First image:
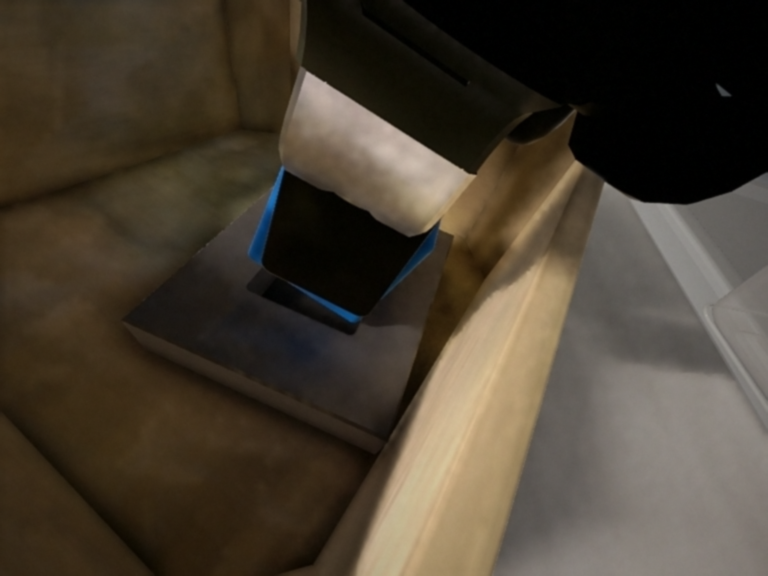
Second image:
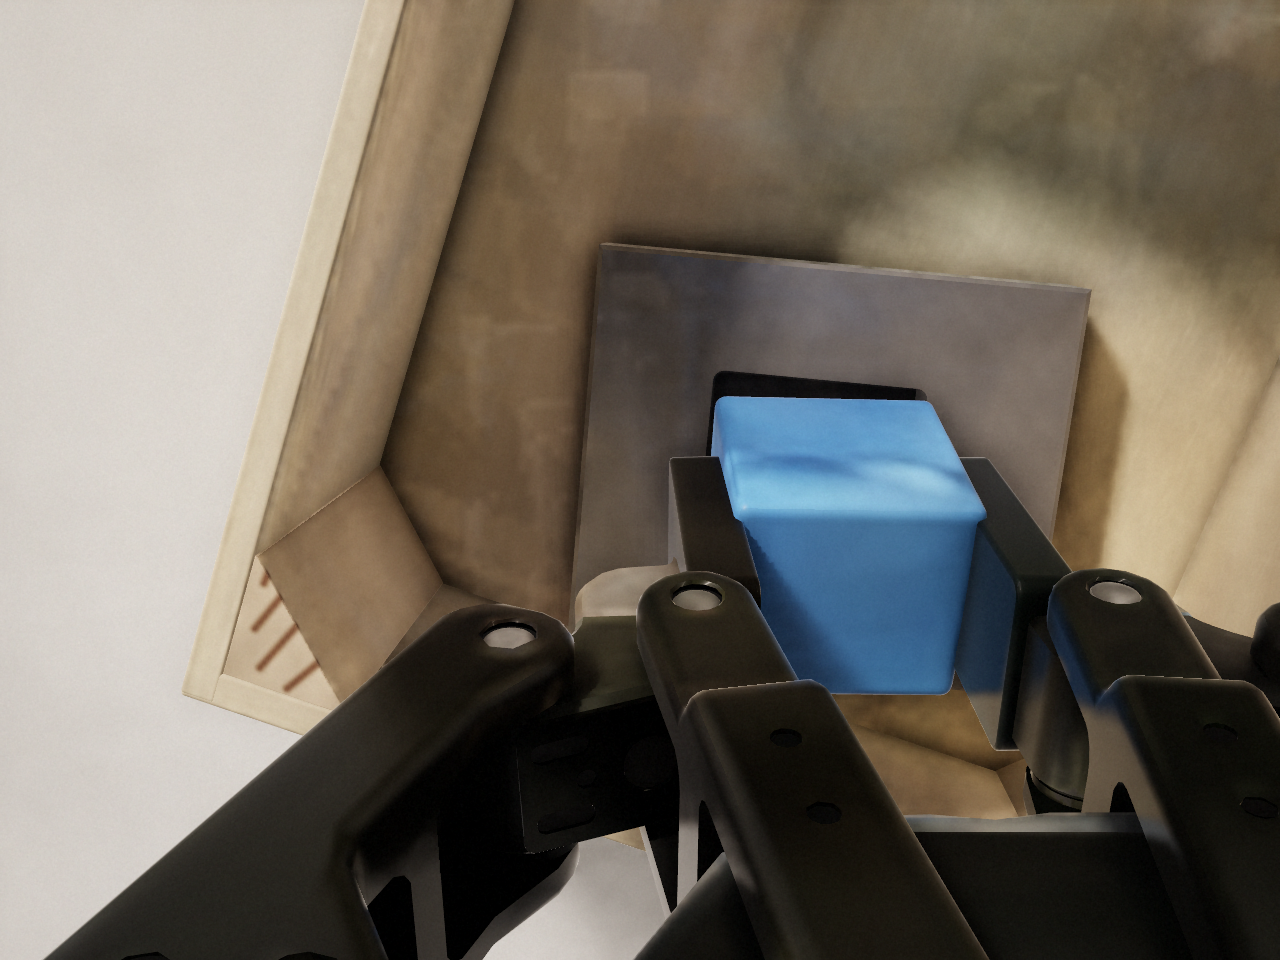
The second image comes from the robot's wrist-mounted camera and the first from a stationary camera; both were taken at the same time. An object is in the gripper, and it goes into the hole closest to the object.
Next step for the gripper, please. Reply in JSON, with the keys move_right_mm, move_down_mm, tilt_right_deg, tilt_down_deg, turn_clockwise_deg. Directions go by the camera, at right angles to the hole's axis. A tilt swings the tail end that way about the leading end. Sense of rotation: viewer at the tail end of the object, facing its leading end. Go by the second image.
{"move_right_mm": -0.1, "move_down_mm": 0.3, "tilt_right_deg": -5, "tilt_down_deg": -19, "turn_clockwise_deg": 2}
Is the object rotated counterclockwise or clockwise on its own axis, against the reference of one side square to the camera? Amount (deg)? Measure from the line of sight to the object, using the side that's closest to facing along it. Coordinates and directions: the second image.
clockwise, 20°
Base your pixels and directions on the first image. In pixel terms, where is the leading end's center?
x=327, y=255
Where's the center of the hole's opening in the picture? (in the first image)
x=326, y=270
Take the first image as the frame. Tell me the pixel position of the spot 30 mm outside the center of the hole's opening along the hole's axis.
x=338, y=169
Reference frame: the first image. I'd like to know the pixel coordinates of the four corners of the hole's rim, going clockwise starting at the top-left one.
x=306, y=217, x=393, y=255, x=353, y=337, x=243, y=288
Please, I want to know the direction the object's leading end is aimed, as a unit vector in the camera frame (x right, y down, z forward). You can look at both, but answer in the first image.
[-0.53, 0.52, 0.67]
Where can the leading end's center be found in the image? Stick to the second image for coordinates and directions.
x=813, y=484
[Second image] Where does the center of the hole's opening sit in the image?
x=809, y=478
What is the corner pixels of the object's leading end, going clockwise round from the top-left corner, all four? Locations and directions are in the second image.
x=714, y=392, x=933, y=397, x=903, y=569, x=700, y=566
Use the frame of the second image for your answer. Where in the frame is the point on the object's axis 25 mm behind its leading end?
x=844, y=587
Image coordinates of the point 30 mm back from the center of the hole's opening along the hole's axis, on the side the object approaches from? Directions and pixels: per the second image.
x=826, y=527
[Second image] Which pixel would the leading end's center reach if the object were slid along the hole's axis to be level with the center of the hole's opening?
x=810, y=476
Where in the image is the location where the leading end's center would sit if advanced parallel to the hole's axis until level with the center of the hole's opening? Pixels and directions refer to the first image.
x=325, y=269
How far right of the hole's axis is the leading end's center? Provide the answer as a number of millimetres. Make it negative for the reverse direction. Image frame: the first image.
-0.3
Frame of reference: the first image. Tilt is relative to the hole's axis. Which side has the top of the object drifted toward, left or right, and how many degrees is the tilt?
Right, 19°
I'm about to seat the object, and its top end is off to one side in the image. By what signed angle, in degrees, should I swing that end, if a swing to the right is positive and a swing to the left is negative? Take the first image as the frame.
-19°
